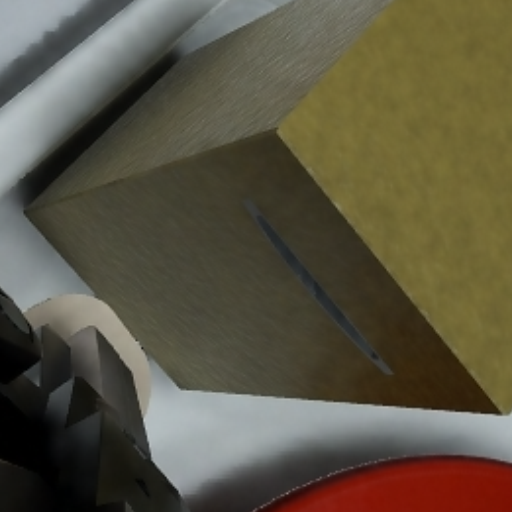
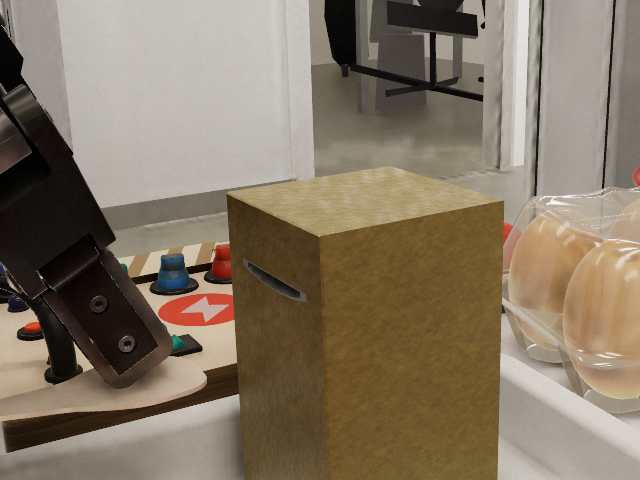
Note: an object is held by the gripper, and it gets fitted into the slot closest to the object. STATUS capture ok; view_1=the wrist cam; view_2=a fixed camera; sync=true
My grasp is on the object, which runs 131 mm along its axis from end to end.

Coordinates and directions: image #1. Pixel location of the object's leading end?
(125, 329)
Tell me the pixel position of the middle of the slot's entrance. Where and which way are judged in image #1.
(315, 289)
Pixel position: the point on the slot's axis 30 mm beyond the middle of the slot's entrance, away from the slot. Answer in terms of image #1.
(204, 431)
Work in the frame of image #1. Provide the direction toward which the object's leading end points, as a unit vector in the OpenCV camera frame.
[0.63, -0.57, 0.53]
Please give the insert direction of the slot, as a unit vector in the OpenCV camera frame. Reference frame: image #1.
[0.61, -0.64, 0.47]
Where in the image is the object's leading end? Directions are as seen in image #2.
(201, 371)
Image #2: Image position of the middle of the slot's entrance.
(273, 282)
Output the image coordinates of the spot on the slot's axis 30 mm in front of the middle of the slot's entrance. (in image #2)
(173, 303)
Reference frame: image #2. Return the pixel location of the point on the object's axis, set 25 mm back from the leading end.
(115, 386)
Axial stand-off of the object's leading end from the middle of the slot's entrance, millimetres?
19.3 mm
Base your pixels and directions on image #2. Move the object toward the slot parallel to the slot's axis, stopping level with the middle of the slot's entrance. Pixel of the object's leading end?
(260, 356)
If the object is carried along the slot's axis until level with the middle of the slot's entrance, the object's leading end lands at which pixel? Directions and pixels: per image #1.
(192, 253)
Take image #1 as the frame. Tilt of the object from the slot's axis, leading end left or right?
right
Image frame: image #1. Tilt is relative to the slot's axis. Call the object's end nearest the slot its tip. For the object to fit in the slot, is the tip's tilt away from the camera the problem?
Yes
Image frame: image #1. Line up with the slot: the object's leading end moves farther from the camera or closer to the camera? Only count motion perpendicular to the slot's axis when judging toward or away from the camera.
closer
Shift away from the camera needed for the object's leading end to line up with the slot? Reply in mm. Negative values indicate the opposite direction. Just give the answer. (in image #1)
-20.8
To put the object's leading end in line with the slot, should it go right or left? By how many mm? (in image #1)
20.0 mm right
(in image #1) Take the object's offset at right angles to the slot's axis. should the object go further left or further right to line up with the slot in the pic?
further right
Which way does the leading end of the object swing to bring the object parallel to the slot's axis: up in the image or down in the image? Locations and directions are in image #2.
up
